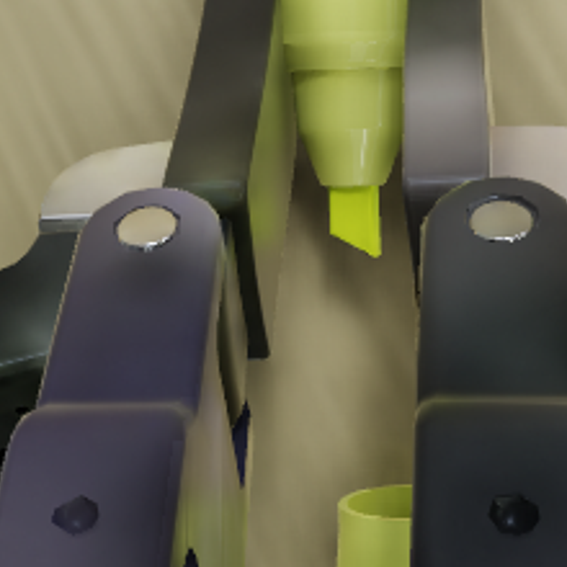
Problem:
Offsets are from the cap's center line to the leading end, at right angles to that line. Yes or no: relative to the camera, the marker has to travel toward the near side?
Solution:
No
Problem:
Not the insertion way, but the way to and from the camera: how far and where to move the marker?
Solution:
2.3 mm farther from the camera
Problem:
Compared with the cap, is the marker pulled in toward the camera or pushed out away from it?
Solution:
Pulled in
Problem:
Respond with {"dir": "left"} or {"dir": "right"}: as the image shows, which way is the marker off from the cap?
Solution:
{"dir": "left"}
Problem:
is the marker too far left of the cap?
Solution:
yes
